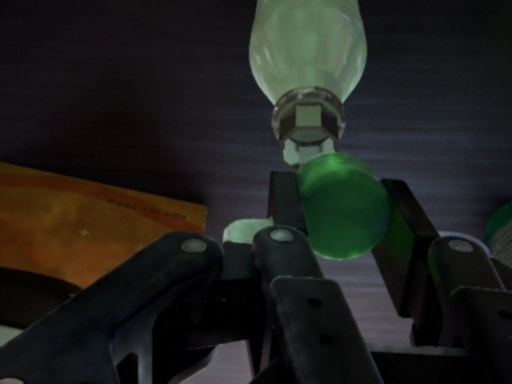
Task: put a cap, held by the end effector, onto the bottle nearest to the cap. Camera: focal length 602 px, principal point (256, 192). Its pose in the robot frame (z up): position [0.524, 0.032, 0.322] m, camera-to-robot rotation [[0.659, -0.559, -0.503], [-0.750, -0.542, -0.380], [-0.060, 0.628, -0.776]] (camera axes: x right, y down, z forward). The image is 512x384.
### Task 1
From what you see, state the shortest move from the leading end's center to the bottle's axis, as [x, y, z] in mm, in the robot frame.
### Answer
[-6.5, 2.5, 0.0]

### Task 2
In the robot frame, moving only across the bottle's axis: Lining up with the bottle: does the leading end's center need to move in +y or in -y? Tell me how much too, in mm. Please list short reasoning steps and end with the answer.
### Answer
Move right ≈ -6.5 mm, along [0.73, -0.68, 0.00]
Move away from the camera ≈ 2.6 mm, along [-0.68, -0.73, 0.00]
y: -6.5 × -0.68 + 2.6 × -0.73 = 2.5 mm
Answer: +y, 2.5 mm

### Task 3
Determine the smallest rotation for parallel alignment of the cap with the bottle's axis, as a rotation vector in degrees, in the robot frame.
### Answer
[9, -19, 0]

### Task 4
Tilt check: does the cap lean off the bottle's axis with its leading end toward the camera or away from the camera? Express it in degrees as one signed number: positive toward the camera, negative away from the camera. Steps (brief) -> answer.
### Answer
Leading end at (331, 194)
10 mm back along its center line: (337, 206)
If it were straight, that would be at (333, 217)
The difference has a component of 9.3 px toward the camera
At about 2.77 px/mm, that's 9.3 / 2.77 = 3.4 mm
Its back end leans asin(3.4 / 10) = 20° that way, so its leading end points away from the camera
Answer: -20

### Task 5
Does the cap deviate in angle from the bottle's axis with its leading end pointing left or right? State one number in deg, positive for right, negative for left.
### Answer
-8

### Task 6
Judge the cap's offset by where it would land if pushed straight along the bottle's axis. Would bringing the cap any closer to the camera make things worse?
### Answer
Yes

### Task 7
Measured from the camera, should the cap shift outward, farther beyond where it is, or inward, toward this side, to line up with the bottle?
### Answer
Outward
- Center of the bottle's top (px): (308, 151)
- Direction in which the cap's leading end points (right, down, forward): [-0.05, -0.32, 0.95]
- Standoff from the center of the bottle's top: 25.9 mm
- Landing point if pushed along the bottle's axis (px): (328, 143)
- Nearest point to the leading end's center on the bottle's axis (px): (309, 202)
